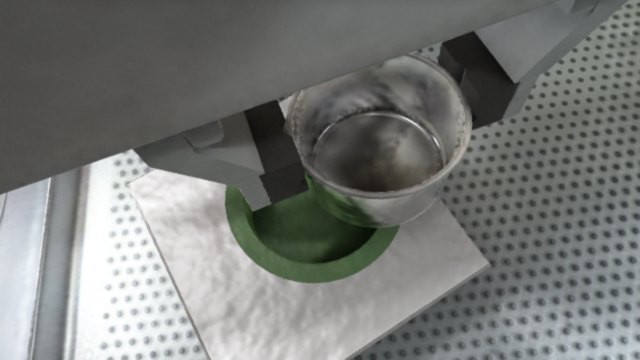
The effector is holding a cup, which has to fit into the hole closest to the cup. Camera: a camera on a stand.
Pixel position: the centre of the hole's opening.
(314, 191)
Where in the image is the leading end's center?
(374, 164)
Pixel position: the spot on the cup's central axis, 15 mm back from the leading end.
(376, 135)
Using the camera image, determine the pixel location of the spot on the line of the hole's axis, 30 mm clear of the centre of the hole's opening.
(306, 144)
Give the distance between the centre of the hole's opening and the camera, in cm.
12.3 cm
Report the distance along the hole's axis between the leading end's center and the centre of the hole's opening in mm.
4.6 mm
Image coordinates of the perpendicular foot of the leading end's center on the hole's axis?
(313, 185)
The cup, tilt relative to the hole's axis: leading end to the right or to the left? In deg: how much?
2.7° right
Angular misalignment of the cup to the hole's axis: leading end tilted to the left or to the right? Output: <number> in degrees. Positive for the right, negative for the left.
2.7
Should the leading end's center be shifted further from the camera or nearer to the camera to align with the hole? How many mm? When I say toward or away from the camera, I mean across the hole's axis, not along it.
6.7 mm nearer
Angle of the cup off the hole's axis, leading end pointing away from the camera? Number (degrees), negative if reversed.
-5.5
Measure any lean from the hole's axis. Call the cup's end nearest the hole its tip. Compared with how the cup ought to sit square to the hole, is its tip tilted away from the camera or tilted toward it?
Toward it
